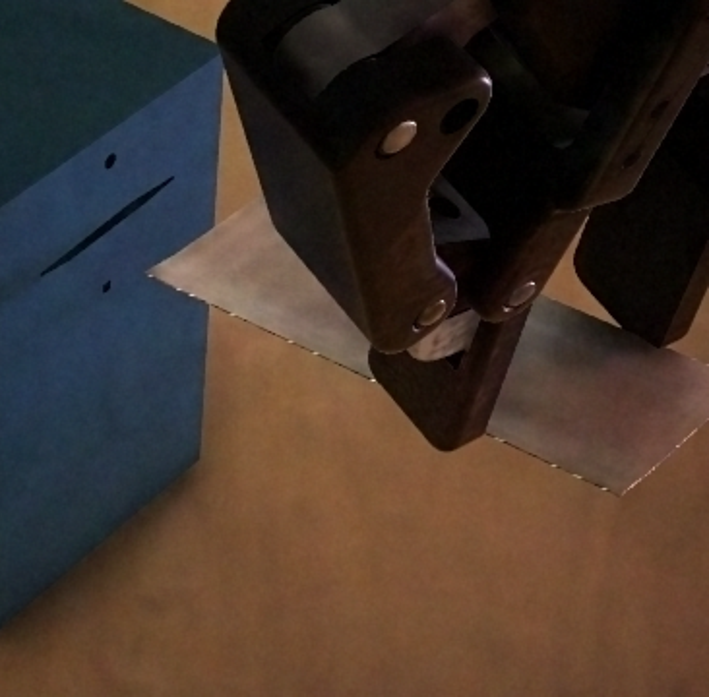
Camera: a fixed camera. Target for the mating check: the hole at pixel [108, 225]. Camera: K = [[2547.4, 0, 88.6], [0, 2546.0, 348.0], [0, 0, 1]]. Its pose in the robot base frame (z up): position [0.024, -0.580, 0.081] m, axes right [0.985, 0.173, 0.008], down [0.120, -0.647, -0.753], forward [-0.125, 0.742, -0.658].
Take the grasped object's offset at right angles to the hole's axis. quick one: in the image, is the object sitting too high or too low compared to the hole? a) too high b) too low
a
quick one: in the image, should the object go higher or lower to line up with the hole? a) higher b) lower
b
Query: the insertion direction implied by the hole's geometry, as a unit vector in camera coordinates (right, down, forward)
[-0.77, -0.42, 0.48]
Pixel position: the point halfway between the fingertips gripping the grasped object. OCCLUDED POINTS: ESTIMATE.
x=526, y=360
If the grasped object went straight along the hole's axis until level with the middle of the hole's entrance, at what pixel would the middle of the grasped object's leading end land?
x=148, y=196
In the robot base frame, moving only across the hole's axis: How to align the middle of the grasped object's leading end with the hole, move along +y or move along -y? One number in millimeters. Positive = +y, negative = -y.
-9.8
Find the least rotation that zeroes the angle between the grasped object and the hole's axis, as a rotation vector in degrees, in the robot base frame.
[3, 5, 3]
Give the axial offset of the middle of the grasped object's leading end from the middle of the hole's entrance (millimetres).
14.2 mm
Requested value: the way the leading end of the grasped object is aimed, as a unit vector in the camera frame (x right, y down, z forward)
[-0.73, -0.37, 0.58]
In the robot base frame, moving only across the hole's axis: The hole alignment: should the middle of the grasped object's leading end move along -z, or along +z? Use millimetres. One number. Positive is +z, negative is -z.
0.2
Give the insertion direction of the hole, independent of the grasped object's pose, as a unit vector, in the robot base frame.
[-0.87, 0.49, 0.00]
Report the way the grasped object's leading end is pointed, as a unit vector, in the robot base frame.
[-0.84, 0.54, -0.11]
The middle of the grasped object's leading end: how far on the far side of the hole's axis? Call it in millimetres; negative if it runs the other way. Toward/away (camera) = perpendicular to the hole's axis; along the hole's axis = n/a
8.1
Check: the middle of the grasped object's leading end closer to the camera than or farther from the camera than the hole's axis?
farther
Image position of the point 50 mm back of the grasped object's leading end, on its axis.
x=444, y=331
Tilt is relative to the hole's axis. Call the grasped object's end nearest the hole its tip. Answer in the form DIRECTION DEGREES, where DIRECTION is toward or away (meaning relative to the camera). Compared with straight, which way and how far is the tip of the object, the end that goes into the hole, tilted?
away 7
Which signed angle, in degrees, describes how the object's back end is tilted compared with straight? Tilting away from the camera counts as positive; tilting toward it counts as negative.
-7°
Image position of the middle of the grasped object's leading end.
x=212, y=228
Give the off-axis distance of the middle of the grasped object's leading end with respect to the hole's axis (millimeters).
11.2 mm
